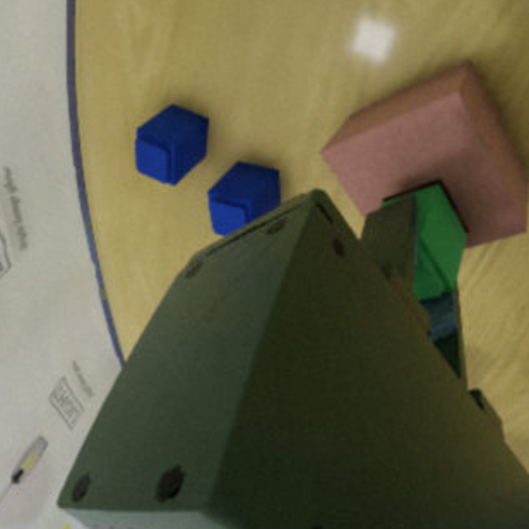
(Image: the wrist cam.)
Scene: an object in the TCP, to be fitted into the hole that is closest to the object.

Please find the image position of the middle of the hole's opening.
(426,215)
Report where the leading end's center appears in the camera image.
(424,218)
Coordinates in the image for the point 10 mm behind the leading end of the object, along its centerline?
(420,231)
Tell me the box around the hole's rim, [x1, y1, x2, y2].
[381, 178, 470, 248]
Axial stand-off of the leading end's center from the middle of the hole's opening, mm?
0.8 mm
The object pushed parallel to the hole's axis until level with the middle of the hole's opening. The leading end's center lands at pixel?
(425,217)
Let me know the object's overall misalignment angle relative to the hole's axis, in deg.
1.5°
